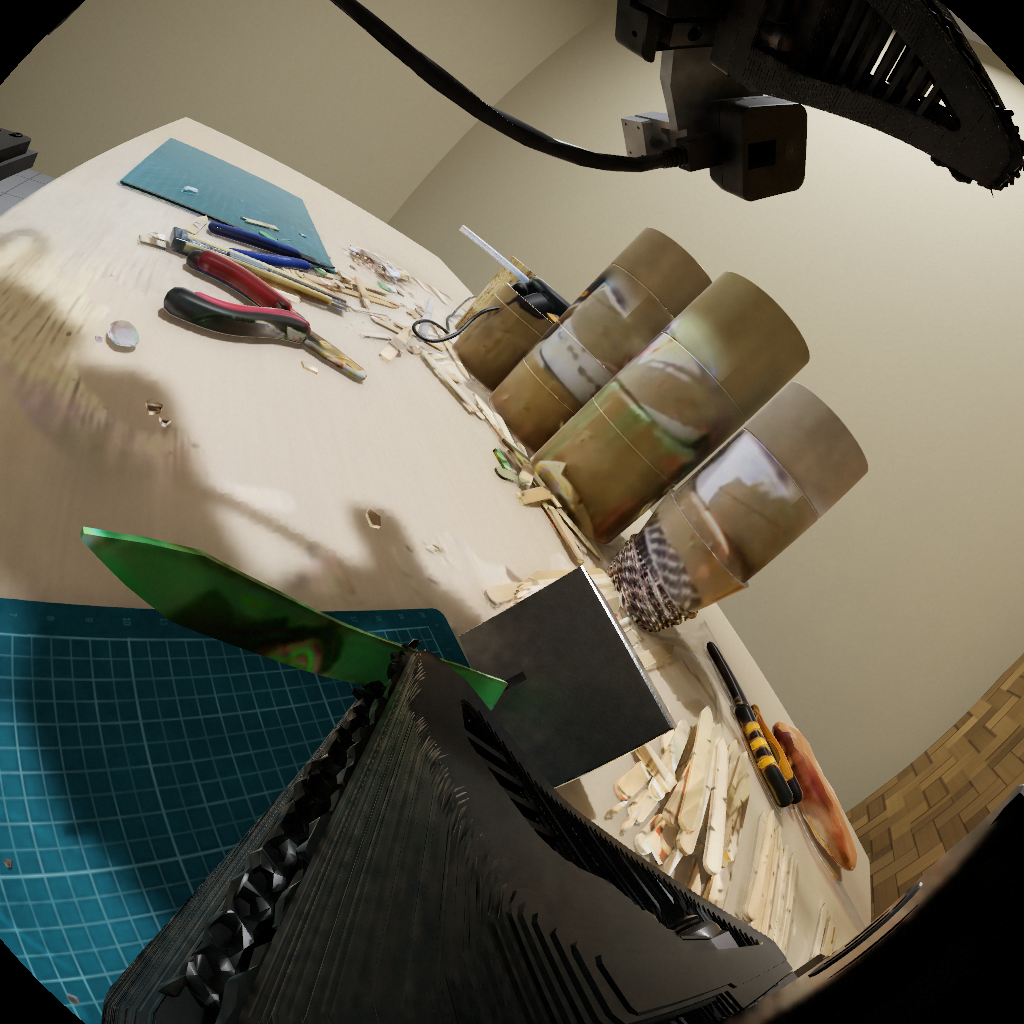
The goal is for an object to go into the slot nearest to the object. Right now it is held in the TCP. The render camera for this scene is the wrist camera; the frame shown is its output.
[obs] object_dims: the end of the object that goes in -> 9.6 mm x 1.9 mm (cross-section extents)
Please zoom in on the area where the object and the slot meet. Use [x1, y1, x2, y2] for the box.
[470, 670, 570, 770]
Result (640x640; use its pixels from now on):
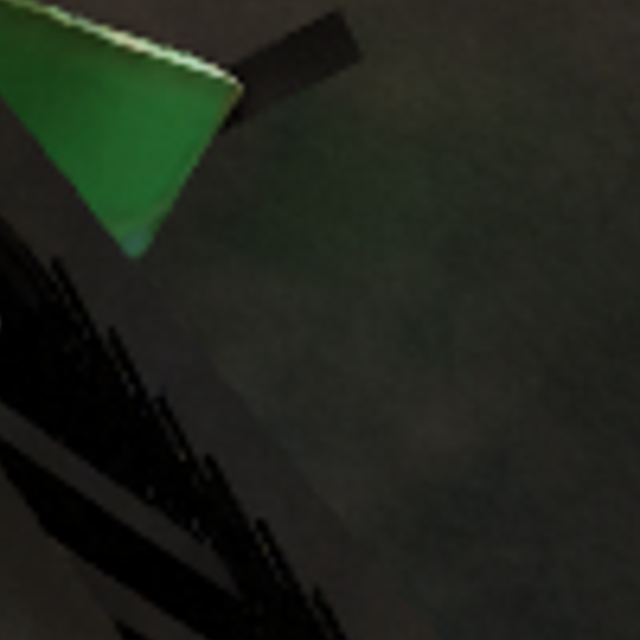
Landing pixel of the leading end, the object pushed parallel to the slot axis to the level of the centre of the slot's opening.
x=205, y=168
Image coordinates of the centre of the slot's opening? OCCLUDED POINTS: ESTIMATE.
x=255, y=83
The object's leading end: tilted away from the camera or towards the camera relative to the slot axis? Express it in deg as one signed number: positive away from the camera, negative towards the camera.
0
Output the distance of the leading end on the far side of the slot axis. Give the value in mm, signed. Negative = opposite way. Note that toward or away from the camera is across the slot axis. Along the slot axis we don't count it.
1.4
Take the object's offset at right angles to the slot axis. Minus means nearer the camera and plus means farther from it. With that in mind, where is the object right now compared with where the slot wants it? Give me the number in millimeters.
+1.4 mm
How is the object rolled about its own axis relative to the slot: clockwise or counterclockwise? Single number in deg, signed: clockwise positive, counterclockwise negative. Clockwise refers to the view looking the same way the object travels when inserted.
-33
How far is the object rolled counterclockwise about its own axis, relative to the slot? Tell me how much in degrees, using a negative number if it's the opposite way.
33
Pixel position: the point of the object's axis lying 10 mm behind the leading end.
x=88, y=140
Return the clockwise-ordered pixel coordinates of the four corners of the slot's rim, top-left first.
x=149, y=106, x=340, y=7, x=364, y=59, x=171, y=158
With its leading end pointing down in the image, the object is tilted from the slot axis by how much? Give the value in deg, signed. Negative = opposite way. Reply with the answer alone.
1
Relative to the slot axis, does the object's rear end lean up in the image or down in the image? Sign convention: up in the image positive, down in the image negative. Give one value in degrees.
1
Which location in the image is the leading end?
x=179, y=163
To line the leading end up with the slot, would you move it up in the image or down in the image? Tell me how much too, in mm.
4.4 mm up
